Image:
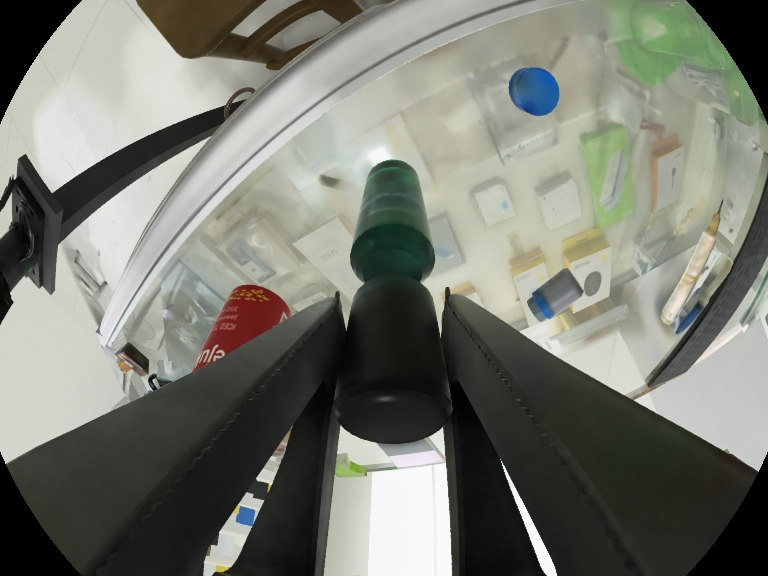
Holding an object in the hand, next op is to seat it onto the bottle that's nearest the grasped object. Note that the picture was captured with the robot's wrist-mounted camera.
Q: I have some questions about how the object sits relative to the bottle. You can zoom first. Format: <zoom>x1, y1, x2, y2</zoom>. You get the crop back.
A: <zoom>210, 170, 590, 550</zoom>
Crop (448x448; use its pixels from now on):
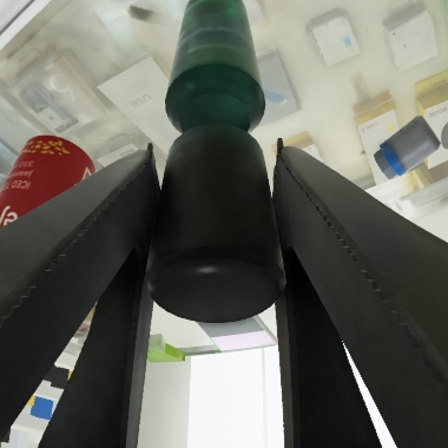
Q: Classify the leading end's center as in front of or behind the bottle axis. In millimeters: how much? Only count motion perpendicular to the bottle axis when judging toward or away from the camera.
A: In front, 4.9 mm
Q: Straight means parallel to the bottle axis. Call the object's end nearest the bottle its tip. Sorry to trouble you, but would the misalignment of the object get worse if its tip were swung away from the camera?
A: Yes
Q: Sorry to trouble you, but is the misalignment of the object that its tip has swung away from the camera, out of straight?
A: Yes
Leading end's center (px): (215, 165)
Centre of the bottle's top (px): (215, 122)
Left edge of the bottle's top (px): (177, 122)
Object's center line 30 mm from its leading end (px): (215, 287)
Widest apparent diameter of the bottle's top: 76 px
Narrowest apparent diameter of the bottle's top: 59 px
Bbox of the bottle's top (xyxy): [177, 90, 253, 150]
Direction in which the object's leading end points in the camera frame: [0.03, -0.55, 0.84]
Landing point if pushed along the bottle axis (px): (216, 107)
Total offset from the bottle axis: 4.9 mm
